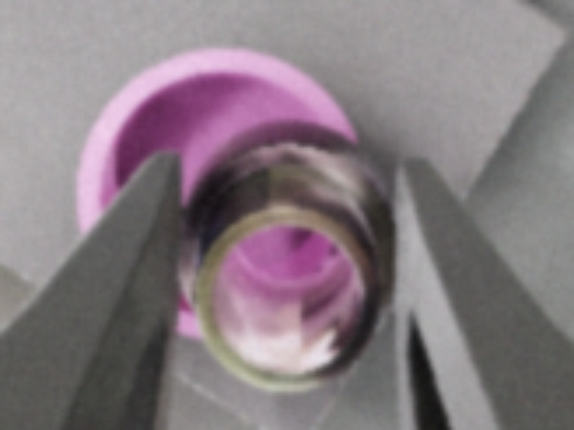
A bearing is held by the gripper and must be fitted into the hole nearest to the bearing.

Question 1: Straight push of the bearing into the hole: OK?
No. Move the bearing 8.1 mm left. Then slide it straight in.

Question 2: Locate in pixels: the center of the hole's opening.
(222, 193)

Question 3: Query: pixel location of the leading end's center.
(288, 221)

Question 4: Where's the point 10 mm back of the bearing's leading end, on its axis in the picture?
(287, 259)

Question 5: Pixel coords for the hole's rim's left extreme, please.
(99, 188)

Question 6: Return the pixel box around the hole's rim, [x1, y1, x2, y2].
[100, 72, 343, 316]

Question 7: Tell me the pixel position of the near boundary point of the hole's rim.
(228, 71)

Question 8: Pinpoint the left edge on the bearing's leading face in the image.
(184, 216)

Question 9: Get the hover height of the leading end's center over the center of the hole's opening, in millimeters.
3.8

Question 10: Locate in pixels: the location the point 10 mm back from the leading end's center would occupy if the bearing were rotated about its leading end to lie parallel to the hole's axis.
(290, 256)

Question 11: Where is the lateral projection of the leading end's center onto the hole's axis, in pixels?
(220, 205)

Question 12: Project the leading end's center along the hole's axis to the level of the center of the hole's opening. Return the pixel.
(288, 210)
